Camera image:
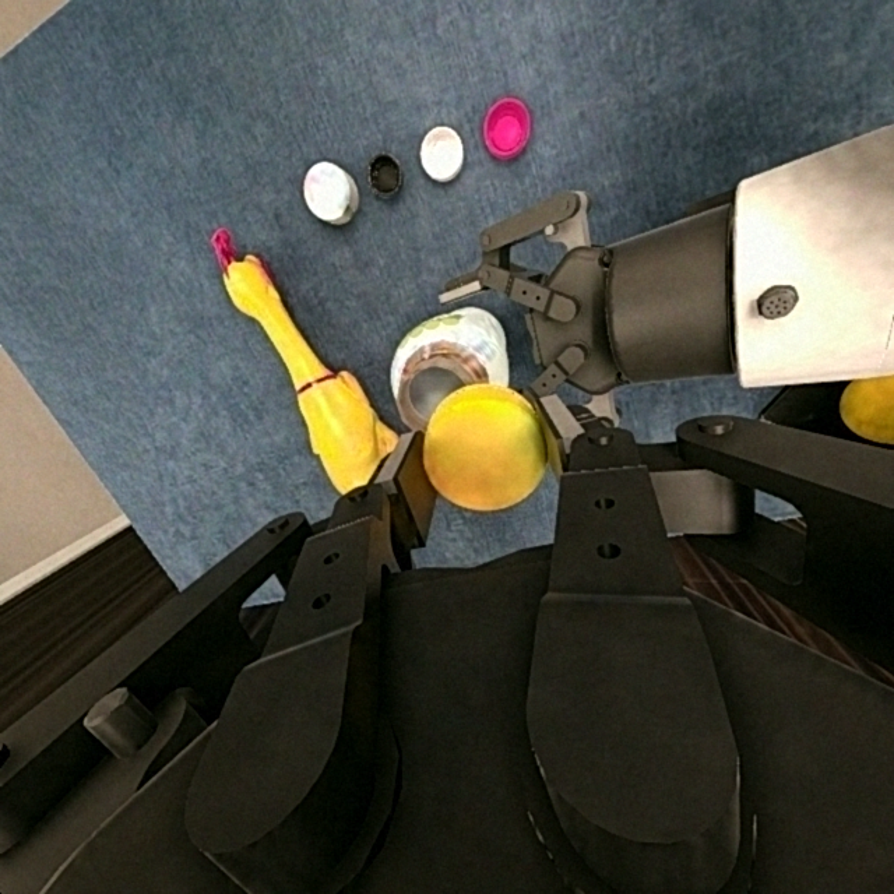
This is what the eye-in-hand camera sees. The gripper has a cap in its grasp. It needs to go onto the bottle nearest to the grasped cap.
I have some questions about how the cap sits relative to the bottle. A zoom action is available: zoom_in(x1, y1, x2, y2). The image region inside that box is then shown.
zoom_in(300, 230, 600, 530)
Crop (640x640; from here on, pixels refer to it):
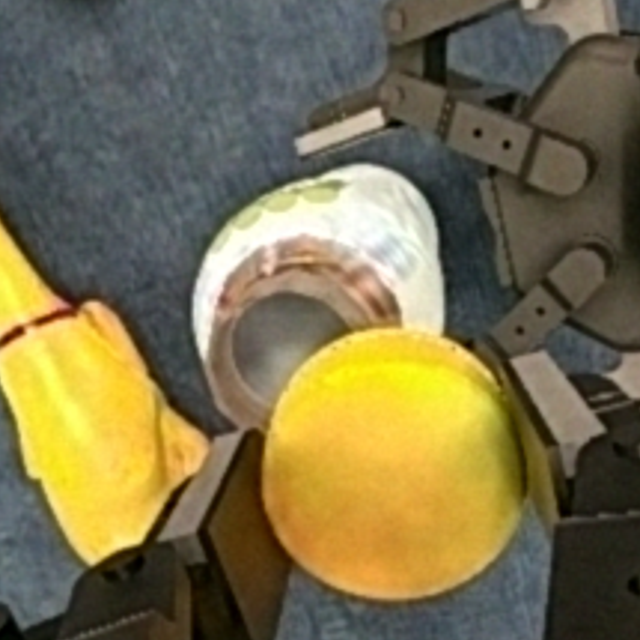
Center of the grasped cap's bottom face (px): (390, 445)
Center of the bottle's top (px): (286, 368)
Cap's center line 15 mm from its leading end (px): (392, 484)
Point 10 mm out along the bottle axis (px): (277, 383)
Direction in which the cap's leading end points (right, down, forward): [0.07, -0.40, 0.91]
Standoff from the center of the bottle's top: 26.4 mm
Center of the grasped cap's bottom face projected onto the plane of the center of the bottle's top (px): (398, 395)
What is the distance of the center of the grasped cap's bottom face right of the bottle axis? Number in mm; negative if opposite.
22.3
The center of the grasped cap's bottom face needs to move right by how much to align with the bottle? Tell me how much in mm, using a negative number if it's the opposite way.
-22.3
